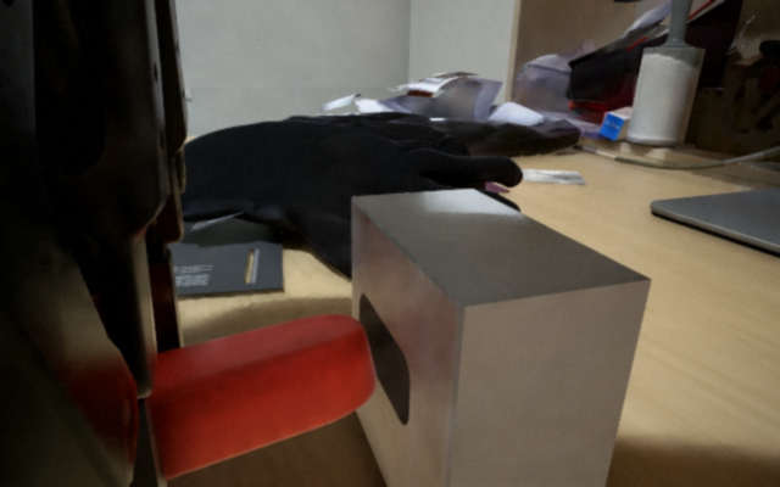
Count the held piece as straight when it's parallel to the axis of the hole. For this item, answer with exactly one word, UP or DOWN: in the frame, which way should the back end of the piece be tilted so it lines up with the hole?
UP
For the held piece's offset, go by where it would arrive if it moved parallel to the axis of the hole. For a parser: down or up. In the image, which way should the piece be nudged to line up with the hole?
down
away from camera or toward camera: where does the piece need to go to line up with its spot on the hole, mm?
away from camera, 3.8 mm
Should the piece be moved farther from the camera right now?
Yes
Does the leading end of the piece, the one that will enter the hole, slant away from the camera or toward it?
toward
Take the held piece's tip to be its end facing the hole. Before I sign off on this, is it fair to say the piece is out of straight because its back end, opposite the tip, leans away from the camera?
Yes
